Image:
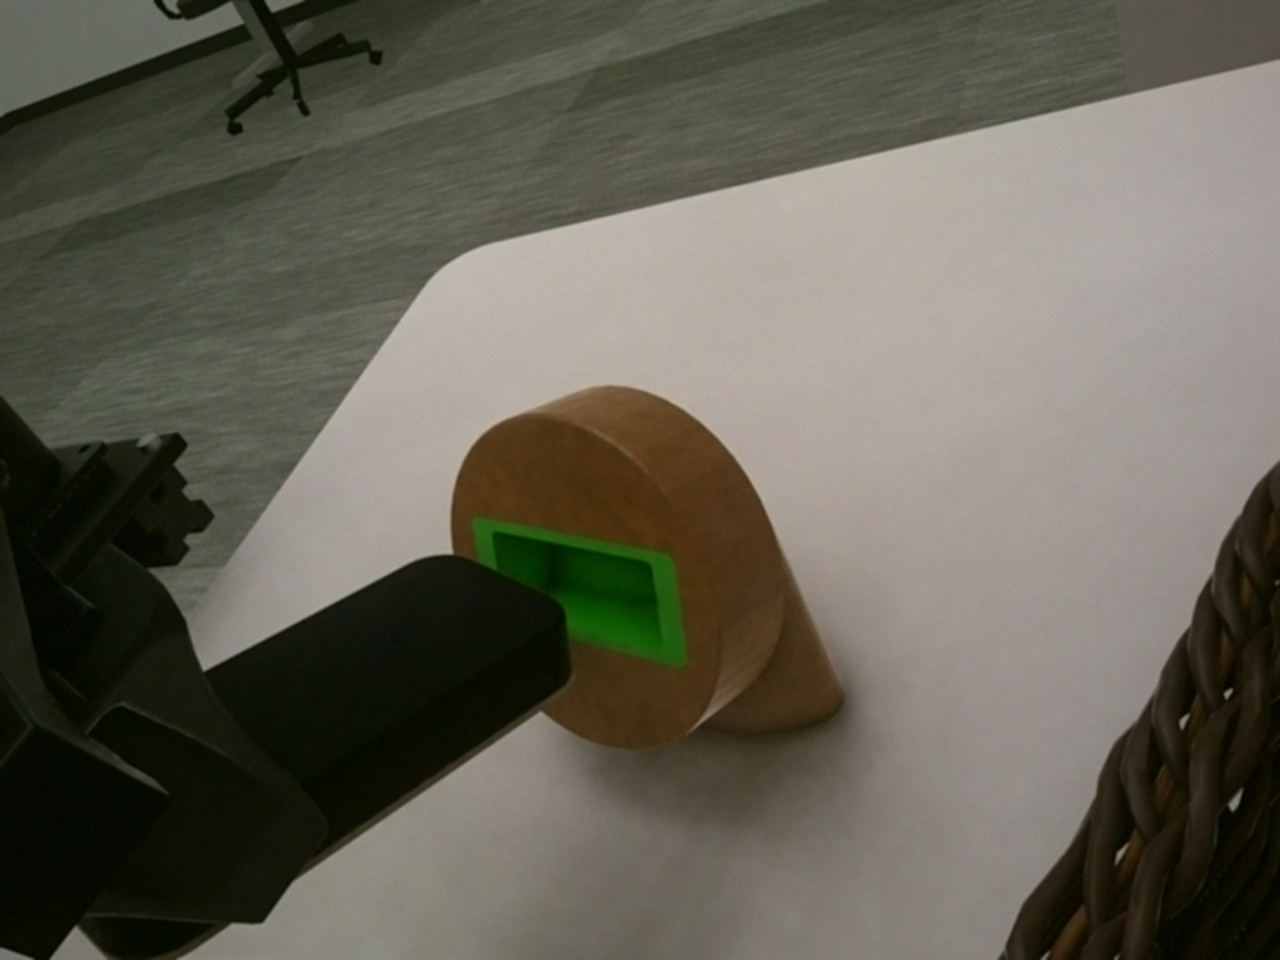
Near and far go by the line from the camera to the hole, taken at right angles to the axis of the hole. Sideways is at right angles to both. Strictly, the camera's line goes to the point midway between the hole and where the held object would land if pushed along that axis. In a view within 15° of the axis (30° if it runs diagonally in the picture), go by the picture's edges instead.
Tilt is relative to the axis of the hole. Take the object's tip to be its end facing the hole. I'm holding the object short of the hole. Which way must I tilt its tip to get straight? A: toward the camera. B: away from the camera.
B
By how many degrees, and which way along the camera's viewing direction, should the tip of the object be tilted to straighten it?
5.9° away from the camera
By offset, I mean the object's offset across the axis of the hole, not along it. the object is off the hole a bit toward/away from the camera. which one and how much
toward, 4.5 mm
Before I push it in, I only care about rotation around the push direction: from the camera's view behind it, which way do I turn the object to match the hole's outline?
Counterclockwise
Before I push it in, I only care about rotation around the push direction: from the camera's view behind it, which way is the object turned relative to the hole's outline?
Clockwise
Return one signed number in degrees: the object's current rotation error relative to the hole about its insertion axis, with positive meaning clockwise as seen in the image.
7.8
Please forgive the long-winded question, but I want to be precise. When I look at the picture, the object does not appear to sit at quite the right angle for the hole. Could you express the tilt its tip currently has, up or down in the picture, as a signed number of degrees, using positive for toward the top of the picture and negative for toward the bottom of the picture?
+1.6°
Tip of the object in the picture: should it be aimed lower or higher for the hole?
lower
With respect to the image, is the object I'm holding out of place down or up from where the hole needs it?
up
